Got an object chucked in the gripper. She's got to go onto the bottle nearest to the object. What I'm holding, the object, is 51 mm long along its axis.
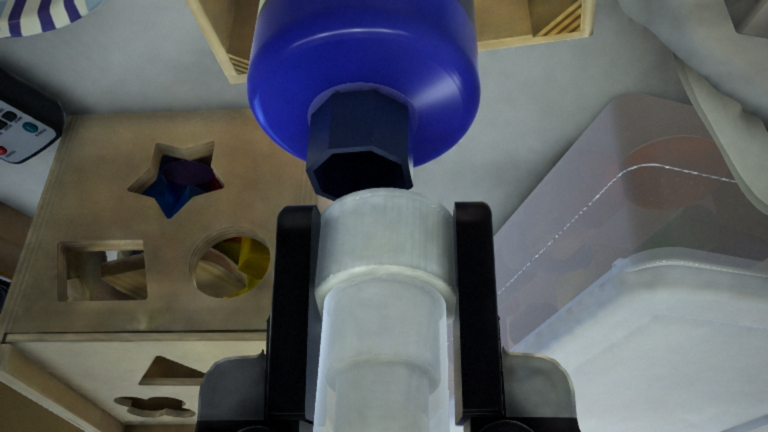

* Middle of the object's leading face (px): (387, 232)
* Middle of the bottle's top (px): (360, 178)
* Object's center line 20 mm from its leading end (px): (384, 321)
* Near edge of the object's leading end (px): (389, 186)
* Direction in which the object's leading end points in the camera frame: [0.02, -0.78, 0.62]
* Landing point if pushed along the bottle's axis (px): (387, 187)
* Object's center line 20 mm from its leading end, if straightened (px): (385, 327)

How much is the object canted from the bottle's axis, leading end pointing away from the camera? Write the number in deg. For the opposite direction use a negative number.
6

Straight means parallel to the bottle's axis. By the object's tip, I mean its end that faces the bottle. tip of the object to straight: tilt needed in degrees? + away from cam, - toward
-6°

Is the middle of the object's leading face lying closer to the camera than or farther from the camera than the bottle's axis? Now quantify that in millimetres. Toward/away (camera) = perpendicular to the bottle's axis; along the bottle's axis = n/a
3 mm farther

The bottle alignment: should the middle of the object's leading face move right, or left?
Left

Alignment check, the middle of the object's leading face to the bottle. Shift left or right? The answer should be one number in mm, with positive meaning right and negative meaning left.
-6
